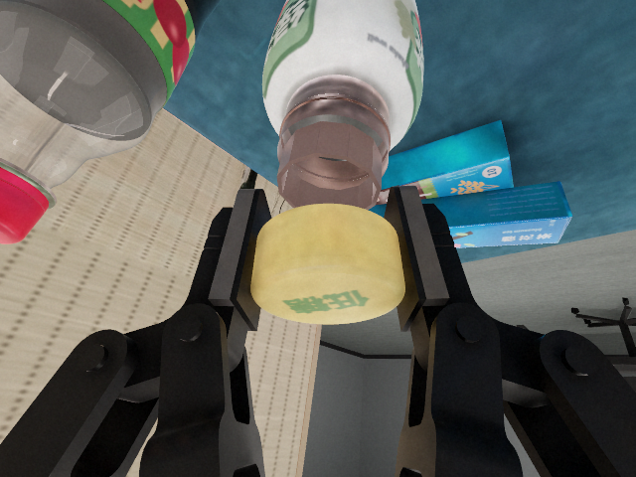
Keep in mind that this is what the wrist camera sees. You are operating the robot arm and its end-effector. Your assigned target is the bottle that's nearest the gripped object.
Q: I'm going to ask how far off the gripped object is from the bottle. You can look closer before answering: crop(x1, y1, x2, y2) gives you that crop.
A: crop(190, 50, 480, 340)
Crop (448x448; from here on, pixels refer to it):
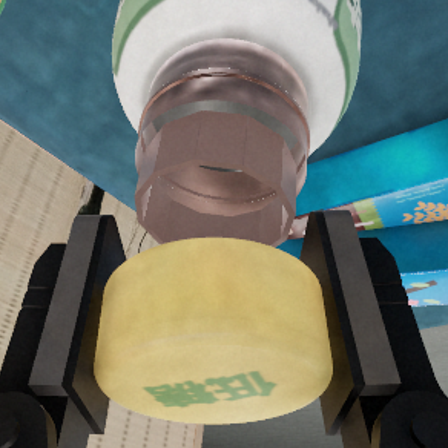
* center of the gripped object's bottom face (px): [212, 305]
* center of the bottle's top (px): [213, 218]
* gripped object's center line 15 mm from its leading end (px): [212, 380]
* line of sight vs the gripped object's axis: 58°
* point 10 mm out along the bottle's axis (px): [207, 257]

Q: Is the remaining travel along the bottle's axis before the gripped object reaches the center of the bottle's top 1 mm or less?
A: no
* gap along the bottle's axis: 22 mm
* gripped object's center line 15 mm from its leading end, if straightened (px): [202, 382]
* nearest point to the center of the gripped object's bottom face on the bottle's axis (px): [200, 308]

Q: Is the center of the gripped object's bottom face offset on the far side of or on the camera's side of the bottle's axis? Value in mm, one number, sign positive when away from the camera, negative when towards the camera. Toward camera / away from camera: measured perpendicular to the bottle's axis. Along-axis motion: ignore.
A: -2

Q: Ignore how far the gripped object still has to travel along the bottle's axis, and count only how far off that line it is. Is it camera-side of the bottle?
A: Yes.

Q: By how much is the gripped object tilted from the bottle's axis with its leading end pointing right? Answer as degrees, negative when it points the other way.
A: -6

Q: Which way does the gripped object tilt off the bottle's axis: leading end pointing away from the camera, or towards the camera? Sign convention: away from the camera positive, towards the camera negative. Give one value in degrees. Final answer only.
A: 5
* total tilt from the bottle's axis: 8°
